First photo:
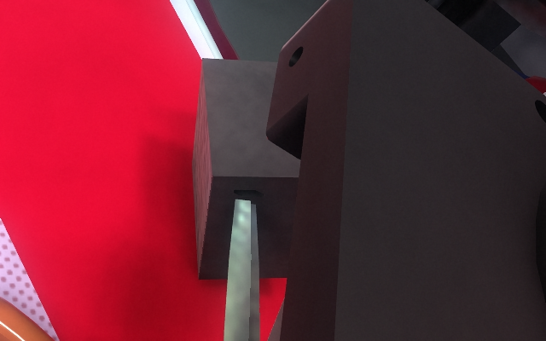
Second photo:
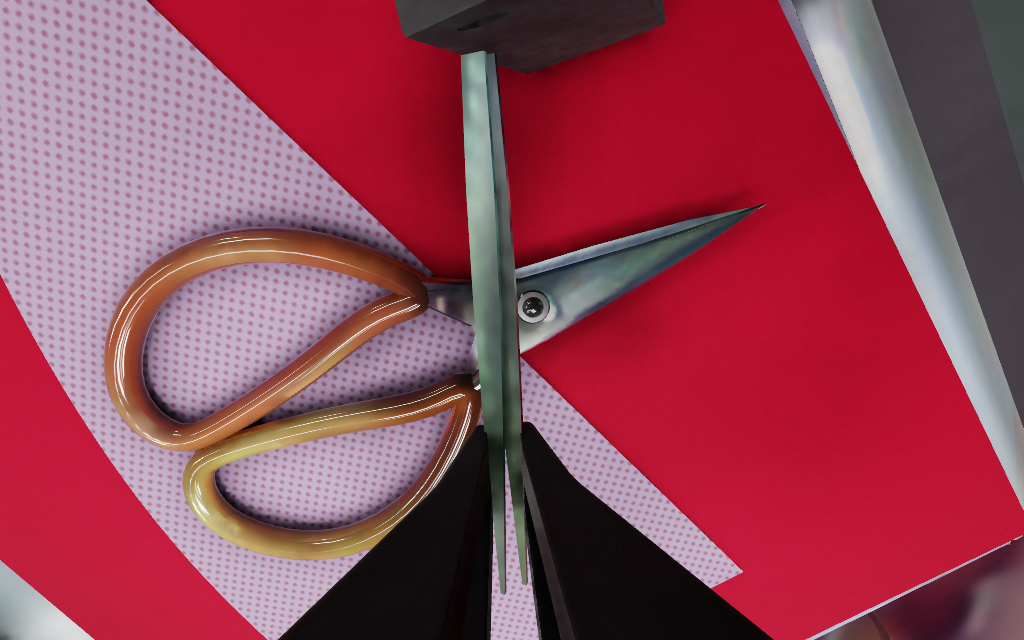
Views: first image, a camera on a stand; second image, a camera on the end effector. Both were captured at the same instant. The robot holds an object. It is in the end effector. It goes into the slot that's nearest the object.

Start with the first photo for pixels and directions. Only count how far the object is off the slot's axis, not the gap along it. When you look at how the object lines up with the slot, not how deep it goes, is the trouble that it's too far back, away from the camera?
No
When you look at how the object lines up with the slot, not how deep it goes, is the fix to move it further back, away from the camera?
Yes
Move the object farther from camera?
Yes
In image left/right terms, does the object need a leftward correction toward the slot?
No
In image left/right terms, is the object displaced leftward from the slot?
Yes
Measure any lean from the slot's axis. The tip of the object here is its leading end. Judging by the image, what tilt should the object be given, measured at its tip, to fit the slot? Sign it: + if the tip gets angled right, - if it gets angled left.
-6°
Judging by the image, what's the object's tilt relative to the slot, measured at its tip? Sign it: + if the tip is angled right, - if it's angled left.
6°
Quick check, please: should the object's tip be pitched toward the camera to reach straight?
Yes
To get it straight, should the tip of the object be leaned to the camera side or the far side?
Lean it 7° to the camera side.
